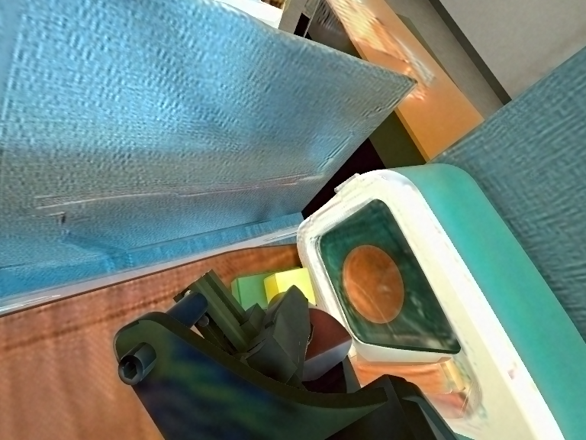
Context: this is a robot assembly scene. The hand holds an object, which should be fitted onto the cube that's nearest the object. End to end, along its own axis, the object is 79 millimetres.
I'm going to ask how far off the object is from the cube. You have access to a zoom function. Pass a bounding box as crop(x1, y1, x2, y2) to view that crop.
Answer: crop(200, 210, 400, 410)
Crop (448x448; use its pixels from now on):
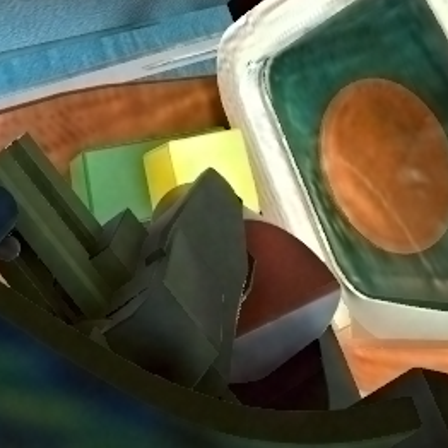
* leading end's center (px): (192, 226)
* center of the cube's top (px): (215, 177)
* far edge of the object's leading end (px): (234, 220)
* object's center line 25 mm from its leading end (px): (208, 245)
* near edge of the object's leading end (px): (149, 232)
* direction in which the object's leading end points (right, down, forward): [-0.20, 0.19, 0.96]
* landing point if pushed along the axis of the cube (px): (187, 227)

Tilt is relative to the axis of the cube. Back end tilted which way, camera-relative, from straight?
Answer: Toward the camera.

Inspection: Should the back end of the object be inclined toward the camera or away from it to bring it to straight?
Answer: The back end should be inclined 14.0° away from the camera.

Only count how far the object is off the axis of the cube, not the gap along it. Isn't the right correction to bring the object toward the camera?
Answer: No

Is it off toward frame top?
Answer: No

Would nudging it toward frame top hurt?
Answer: No

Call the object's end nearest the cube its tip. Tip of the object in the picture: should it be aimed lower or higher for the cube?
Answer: lower

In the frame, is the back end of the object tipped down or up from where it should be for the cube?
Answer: down
